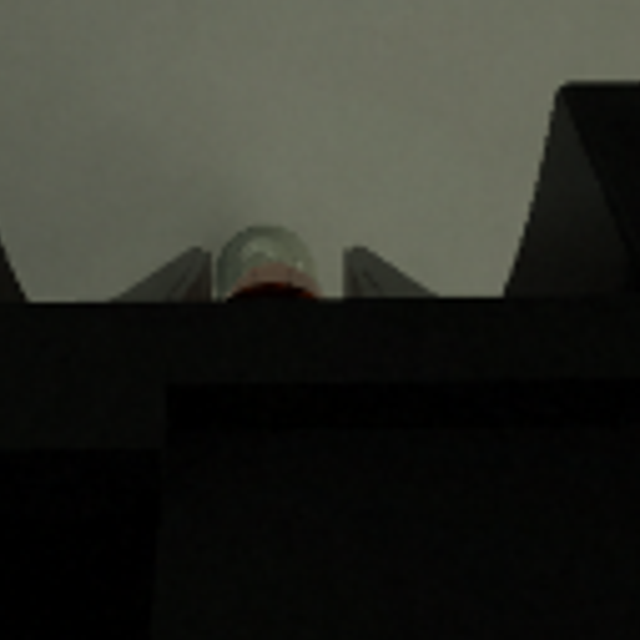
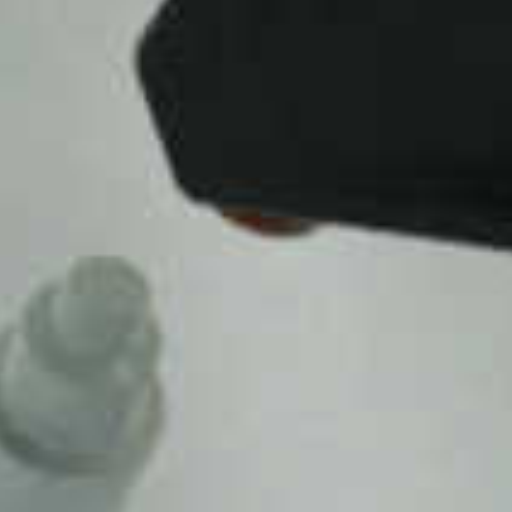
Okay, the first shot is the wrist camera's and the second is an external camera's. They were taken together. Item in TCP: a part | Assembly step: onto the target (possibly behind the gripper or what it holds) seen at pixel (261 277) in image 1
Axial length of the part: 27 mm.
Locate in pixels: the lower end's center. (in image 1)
[278, 321]

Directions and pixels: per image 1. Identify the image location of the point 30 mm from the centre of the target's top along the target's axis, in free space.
[258, 266]

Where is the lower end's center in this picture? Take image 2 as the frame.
[261, 151]

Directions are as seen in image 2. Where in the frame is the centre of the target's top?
[112, 286]

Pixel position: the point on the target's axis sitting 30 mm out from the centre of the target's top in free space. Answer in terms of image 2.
[218, 14]

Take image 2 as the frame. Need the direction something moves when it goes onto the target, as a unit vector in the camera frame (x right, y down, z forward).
[-0.34, 0.72, 0.61]

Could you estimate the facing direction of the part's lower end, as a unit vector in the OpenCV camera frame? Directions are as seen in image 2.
[-0.52, 0.52, 0.67]

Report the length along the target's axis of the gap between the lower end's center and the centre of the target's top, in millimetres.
19

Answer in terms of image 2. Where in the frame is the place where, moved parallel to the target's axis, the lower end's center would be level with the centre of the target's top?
[193, 307]

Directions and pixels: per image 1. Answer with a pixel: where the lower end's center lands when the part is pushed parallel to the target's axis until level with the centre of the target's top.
[278, 322]

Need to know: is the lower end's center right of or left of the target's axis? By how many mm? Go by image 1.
3 mm right

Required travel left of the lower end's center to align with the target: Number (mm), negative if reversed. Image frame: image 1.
+3

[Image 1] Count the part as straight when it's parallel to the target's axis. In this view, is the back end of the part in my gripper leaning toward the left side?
Yes

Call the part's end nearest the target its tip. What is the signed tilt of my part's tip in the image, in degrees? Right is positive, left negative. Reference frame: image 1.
4°

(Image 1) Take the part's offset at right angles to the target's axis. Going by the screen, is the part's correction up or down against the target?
The correction is up on the screen.

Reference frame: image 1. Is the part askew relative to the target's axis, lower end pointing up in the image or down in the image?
up
